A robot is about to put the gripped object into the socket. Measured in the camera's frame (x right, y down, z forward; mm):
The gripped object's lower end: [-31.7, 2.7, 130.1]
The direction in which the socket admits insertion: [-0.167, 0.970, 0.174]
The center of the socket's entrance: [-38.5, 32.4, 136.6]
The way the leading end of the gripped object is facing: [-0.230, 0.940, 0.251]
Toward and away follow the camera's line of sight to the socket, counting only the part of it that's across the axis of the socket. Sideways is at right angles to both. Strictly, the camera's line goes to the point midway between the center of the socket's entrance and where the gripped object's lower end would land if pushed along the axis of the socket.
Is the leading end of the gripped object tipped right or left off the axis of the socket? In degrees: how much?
3 degrees left
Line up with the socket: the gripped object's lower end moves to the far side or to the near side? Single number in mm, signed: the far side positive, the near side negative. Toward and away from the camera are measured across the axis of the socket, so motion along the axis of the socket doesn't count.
1.5
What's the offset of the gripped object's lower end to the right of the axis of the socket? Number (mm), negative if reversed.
1.3
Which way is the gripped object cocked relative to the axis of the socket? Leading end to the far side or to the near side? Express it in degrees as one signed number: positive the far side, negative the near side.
5
